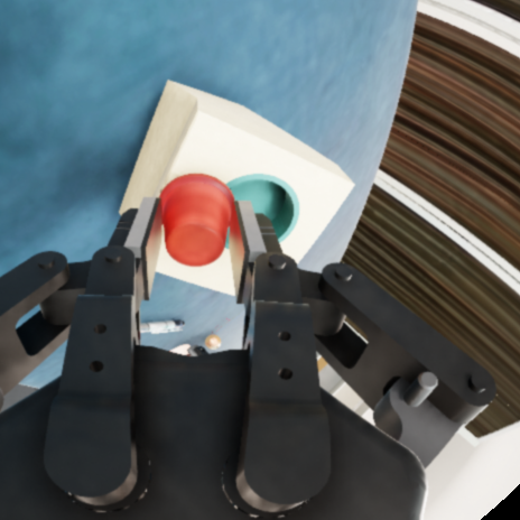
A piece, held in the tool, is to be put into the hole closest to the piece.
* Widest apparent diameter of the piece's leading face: 78 px
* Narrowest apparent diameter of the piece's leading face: 65 px
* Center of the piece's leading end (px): [196, 207]
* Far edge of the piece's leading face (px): [202, 237]
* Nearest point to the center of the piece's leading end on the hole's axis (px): [254, 218]
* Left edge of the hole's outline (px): [212, 222]
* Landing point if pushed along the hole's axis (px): [196, 205]
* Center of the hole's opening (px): [253, 216]
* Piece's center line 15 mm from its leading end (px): [195, 228]
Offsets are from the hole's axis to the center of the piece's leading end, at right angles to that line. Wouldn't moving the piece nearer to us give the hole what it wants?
No
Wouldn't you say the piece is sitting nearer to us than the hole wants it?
Yes
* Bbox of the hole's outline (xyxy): [212, 179, 294, 248]
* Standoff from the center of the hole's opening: 2 mm
